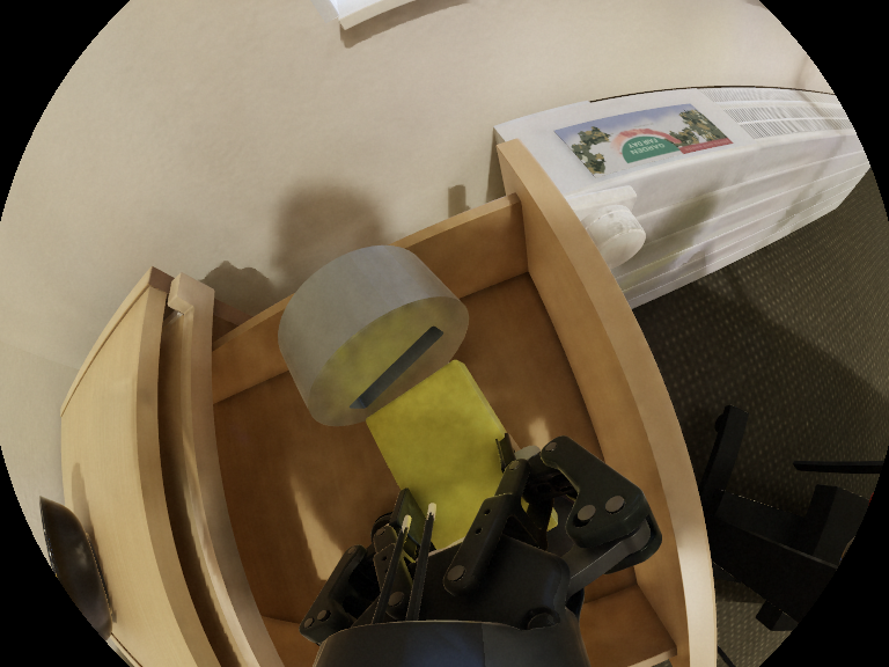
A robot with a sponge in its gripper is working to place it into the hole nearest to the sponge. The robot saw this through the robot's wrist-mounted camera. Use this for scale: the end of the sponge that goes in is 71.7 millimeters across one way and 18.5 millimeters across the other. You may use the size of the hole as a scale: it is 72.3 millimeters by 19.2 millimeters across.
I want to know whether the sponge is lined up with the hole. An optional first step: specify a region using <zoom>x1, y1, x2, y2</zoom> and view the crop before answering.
<zoom>280, 270, 540, 530</zoom>
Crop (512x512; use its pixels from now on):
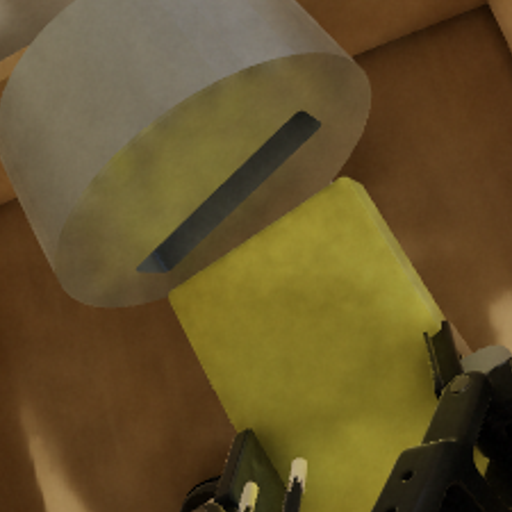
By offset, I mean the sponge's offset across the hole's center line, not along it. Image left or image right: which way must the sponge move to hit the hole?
Image left
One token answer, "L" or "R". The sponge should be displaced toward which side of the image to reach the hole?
L
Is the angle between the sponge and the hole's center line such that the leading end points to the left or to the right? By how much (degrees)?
right, 8°
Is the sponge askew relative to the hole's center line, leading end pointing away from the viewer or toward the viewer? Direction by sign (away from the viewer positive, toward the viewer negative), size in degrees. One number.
-5
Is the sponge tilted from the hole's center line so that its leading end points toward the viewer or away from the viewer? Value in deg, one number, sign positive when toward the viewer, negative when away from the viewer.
5
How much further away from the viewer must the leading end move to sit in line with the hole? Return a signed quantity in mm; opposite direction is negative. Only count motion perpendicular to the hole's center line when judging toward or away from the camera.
-14.3
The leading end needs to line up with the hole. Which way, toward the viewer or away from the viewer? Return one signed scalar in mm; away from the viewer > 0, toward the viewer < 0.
-14.3
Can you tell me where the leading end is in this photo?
[260, 238]
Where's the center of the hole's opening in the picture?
[227, 198]
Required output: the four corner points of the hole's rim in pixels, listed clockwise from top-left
[132, 271], [299, 108], [323, 124], [167, 273]
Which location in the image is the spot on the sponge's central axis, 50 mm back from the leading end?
[339, 376]
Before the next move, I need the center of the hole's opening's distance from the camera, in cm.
18.9 cm
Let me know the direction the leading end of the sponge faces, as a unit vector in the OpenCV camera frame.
[-0.50, -0.79, 0.35]
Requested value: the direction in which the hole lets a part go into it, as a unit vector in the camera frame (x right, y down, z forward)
[-0.60, -0.69, 0.41]
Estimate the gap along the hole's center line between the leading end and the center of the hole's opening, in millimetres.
11.5 mm
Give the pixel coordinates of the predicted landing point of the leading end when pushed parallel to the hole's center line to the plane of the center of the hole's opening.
[240, 211]
